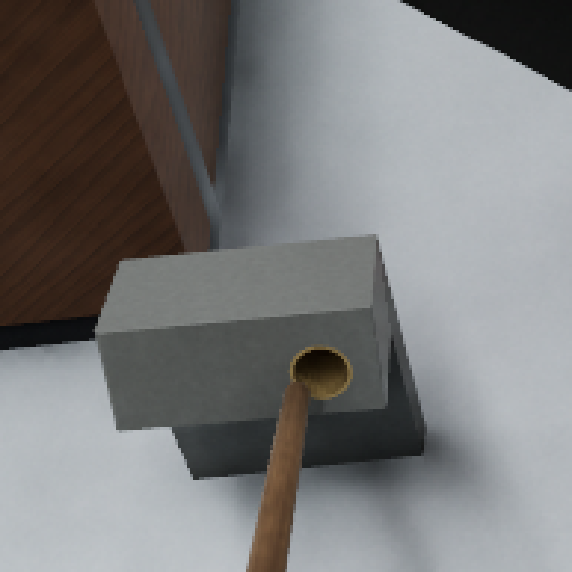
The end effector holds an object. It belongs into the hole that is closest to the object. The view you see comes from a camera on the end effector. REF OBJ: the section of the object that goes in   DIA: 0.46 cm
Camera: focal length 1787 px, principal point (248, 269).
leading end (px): (297, 391)
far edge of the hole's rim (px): (317, 395)
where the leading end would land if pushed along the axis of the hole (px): (298, 387)
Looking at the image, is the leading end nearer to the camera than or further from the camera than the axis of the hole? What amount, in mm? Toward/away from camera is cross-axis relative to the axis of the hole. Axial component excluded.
3.4 mm further
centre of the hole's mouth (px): (320, 372)
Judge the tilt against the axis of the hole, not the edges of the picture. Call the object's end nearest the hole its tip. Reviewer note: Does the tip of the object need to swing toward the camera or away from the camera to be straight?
The tip needs to swing 3° toward the camera.
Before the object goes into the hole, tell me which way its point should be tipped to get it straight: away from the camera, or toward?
Toward
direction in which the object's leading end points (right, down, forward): [0.11, -0.40, 0.91]
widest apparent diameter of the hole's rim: 54 px
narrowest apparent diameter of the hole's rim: 47 px
